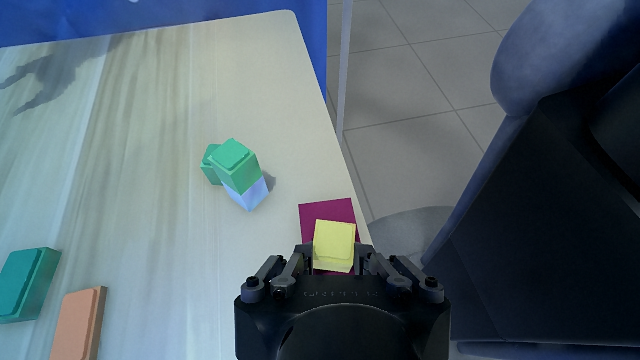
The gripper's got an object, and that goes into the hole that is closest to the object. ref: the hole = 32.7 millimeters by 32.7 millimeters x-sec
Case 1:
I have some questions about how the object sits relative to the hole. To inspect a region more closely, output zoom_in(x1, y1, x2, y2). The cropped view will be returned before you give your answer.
zoom_in(280, 200, 380, 300)
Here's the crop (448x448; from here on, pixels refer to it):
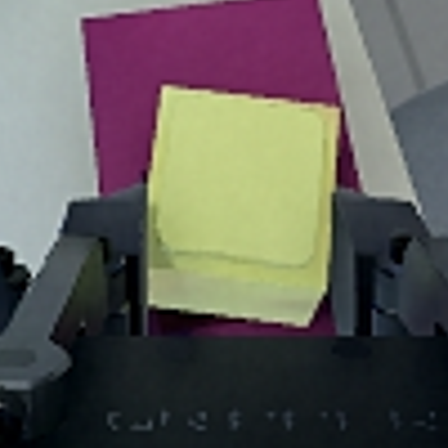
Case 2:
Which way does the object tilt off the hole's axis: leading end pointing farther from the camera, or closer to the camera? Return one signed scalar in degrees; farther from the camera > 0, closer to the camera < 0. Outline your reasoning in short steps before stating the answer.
Leading end at (234, 233)
30 mm back along its center line: (239, 195)
If it were straight, that would be at (238, 182)
The difference has a component of 13.5 px closer to the camera
At about 5.45 px/mm, that's 13.5 / 5.45 = 2.5 mm
Its tail end leans asin(2.5 / 30) = 5° that way, so its leading end points farther from the camera
So: +5
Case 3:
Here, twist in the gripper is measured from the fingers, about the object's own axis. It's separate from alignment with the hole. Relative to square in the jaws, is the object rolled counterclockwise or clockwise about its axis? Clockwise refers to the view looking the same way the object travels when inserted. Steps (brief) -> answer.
Across its leading end, its midline runs from (155, 223) to (313, 243)
Square in the fingers, that would run from (154, 233) to (314, 233)
So it's rolled about 7° clockwise
So: Clockwise
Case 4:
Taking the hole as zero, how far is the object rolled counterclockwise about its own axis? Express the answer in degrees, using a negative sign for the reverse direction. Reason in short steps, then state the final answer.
Across its leading end, its midline runs from (155, 223) to (313, 243)
Matched to the hole, that would run from (155, 244) to (312, 222)
So it's rolled about 15° clockwise
So: -15
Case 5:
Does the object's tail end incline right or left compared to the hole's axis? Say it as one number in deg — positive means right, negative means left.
+1
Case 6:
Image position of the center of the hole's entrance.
(230, 238)
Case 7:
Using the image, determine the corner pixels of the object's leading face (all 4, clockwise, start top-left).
(165, 146), (319, 165), (307, 326), (144, 305)
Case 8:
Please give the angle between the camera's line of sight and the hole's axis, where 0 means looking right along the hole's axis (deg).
17°
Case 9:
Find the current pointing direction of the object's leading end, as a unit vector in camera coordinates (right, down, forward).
[0.01, 0.46, 0.89]
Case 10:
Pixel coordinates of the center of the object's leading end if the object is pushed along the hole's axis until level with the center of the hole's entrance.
(234, 238)
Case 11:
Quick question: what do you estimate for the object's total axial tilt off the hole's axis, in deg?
5°
